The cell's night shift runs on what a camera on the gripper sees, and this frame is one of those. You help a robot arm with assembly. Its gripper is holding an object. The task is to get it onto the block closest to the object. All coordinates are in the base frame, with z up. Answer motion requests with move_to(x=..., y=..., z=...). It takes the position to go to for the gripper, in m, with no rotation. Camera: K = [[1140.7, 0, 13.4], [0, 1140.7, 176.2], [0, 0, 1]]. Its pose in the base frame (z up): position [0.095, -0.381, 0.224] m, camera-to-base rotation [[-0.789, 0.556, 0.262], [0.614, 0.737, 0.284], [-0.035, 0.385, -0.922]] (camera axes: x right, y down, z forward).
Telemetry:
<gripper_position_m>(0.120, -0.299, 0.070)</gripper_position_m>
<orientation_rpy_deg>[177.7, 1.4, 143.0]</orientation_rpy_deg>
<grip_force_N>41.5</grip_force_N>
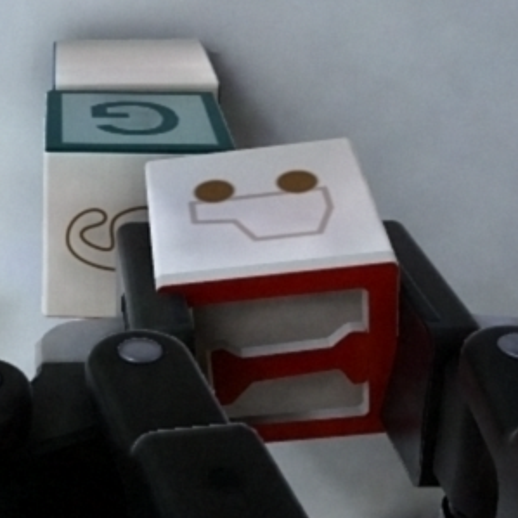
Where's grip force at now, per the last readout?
41.5 N
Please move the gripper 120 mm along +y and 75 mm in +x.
move_to(x=0.195, y=-0.179, z=0.070)
